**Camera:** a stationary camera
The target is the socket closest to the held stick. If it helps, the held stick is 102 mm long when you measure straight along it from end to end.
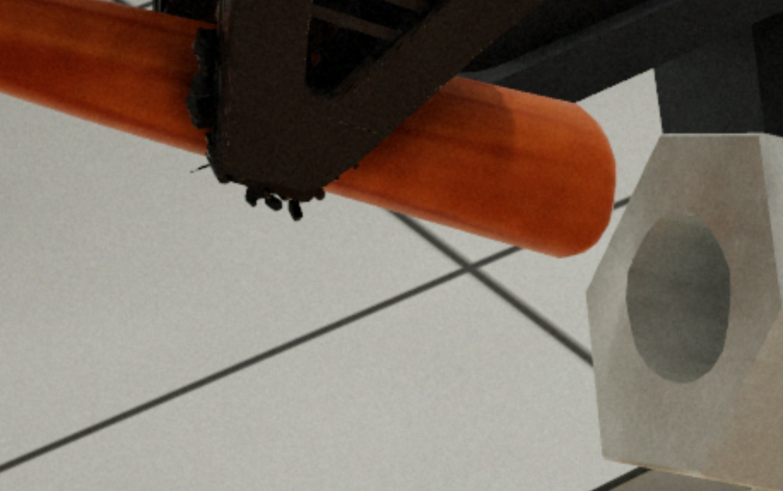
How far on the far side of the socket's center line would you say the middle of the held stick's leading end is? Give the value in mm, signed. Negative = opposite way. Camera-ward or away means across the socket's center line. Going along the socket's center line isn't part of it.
3.2
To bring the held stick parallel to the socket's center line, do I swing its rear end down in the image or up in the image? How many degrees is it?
Down, 1 deg
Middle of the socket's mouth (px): [678, 299]
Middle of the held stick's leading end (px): [586, 187]
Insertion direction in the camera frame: [0.86, 0.18, 0.48]
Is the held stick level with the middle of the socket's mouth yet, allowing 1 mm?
No
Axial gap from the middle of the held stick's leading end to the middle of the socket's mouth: 16.0 mm
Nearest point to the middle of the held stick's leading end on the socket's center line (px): [577, 277]
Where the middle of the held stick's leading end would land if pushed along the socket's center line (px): [686, 210]
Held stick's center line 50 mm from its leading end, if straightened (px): [250, 110]
